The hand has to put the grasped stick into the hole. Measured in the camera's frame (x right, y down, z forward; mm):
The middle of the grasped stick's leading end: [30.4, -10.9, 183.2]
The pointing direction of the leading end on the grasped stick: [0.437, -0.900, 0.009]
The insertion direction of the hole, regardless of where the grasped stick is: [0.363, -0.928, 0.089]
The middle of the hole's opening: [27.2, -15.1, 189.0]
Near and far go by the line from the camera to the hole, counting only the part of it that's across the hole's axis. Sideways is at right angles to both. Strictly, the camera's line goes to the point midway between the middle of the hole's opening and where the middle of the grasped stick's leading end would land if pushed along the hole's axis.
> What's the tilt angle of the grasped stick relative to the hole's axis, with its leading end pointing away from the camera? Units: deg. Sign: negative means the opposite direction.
-4
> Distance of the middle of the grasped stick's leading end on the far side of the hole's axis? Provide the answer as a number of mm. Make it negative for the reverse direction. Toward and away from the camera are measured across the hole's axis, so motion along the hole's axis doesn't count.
-5
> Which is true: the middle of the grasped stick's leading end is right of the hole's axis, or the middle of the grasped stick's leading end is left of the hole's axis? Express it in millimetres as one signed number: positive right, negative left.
5
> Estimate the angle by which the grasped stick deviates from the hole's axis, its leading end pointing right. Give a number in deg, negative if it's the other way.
5
